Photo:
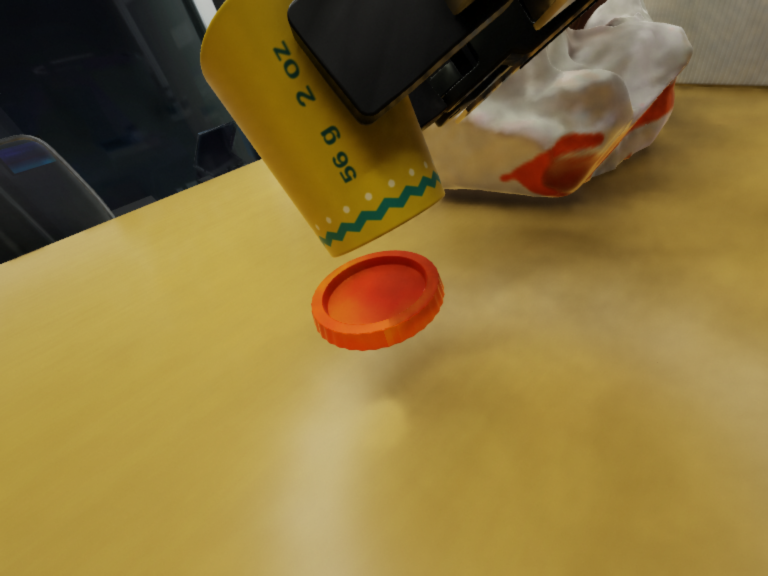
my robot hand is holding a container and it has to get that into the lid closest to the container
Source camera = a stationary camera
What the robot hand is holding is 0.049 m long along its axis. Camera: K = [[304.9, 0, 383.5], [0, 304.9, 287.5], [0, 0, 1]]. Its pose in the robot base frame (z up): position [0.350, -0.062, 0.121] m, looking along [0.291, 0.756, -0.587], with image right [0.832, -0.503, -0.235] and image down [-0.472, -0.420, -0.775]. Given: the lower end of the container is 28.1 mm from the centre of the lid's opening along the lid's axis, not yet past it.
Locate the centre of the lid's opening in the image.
x=373, y=285

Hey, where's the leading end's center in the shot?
x=387, y=226

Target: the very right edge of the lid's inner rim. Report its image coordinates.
x=424, y=270

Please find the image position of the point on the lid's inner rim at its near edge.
x=381, y=320

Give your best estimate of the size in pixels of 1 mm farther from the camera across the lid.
1.6

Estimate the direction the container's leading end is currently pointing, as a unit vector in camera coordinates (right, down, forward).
[0.48, 0.84, 0.24]

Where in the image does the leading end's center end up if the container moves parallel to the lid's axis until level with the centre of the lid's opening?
x=407, y=303

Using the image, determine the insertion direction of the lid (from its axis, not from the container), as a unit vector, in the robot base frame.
[0.00, 0.00, -1.00]

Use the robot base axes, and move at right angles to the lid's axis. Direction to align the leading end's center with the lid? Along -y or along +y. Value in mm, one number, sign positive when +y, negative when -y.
17.6

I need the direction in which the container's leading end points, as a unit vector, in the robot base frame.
[0.07, -0.41, -0.91]

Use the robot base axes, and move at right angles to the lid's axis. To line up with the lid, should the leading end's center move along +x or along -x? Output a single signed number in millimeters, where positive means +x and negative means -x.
-3.1

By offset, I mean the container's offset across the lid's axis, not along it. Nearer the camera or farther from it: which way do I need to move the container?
Farther from it.

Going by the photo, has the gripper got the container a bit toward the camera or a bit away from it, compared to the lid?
A bit toward the camera, 15.2 mm.

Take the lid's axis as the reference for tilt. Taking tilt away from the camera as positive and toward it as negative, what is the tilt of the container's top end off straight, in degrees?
+21°
